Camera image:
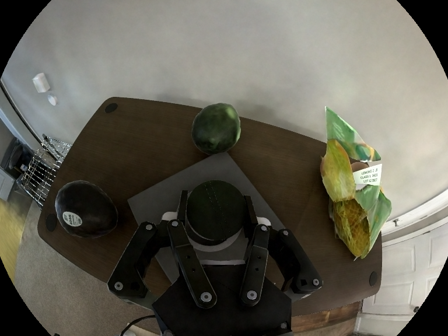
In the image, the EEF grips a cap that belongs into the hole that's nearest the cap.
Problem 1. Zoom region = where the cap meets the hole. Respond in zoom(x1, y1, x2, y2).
zoom(150, 160, 270, 280)
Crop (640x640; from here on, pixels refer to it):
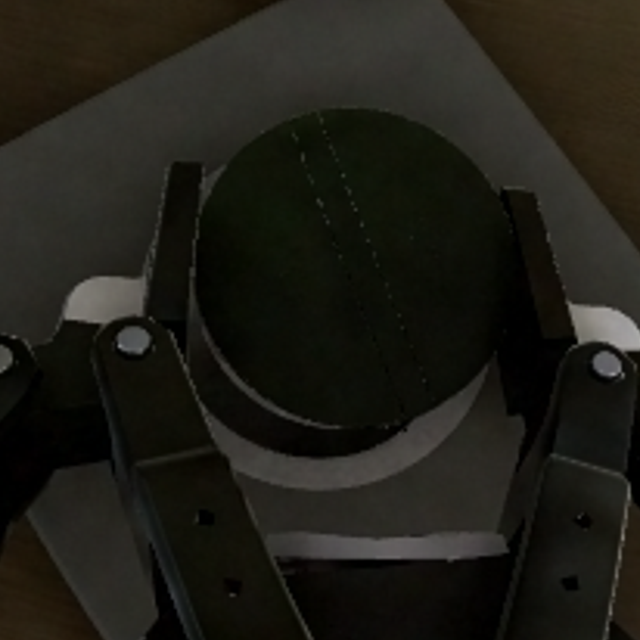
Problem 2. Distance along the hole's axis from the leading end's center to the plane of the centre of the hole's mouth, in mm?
Hard to tell when looking along the axis: about 0 to 11 mm. A look from the side would settle it.
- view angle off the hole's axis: 12°
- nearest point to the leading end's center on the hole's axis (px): (319, 304)
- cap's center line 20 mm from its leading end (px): (357, 264)
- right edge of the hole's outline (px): (465, 314)
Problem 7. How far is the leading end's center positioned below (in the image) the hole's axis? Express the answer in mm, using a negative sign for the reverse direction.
-4.3
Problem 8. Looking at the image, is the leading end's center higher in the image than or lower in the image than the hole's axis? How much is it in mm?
higher, 4.3 mm
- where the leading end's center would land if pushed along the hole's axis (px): (339, 289)
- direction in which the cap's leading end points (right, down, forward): [-0.19, 0.42, 0.89]
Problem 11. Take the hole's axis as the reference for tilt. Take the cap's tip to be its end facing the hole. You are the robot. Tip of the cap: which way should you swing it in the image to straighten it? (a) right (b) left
a
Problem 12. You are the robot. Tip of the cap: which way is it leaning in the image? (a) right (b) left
b
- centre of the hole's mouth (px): (317, 309)
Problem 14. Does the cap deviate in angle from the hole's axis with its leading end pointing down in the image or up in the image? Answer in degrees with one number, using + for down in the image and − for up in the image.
-4
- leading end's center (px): (341, 283)
